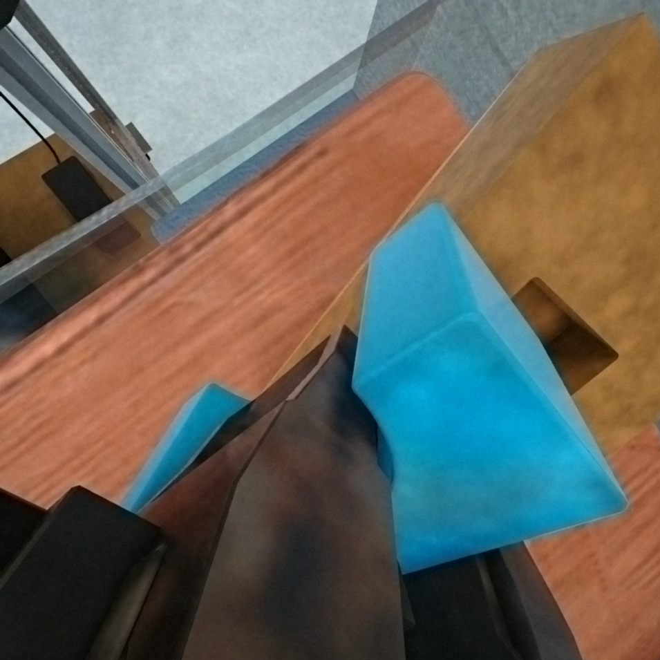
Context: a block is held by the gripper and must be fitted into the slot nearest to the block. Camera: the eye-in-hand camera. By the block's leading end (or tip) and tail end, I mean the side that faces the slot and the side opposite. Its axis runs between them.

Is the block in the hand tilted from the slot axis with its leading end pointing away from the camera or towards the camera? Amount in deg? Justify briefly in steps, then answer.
Leading end at [341, 376]
10 mm back along its center line: [333, 416]
If it were straight, that would be at [344, 412]
The difference has a component of 1.1 px away from the camera
At about 4.93 px/mm, that's 1.1 / 4.93 = 0.2 mm
Its tail end leans asin(0.2 / 10) = 1° that way, so its leading end points towards the camera
So: towards, 1 degree
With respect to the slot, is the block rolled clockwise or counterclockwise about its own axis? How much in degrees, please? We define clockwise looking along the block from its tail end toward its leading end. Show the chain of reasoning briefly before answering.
Across its leading end, its midline runs from [282, 323] to [391, 421]
Matched to the slot, that would run from [273, 331] to [400, 415]
So it's rolled about 10° clockwise
So: clockwise, 10 degrees
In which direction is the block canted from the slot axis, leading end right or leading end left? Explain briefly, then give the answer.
Leading end at [341, 376]
10 mm back along its center line: [333, 416]
If it were straight, that would be at [344, 412]
The difference has a component of 12.0 px left
At about 6.13 px/mm, that's 12.0 / 6.13 = 2.0 mm
Its tail end leans asin(2.0 / 10) = 12° that way, so its leading end points right
So: right
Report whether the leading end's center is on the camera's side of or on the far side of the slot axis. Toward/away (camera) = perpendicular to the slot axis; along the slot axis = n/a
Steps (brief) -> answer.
Leading end at [341, 376], slot at [467, 418]
Gap along the axis ≈ 8.3 mm
Pushed straight in, it lands at [338, 353]
Its miss has a component of 102.0 px towards the camera
Scale that way ≈ 3.61 px/mm
Offset = 102.0 / 3.61 = 28.3 mm
So: camera's side
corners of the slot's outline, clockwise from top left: [333, 472], [535, 274], [621, 356], [422, 513]
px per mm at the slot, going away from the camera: 3.1
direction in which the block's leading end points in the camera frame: [0.09, -0.59, 0.80]
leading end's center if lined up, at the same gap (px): [481, 443]
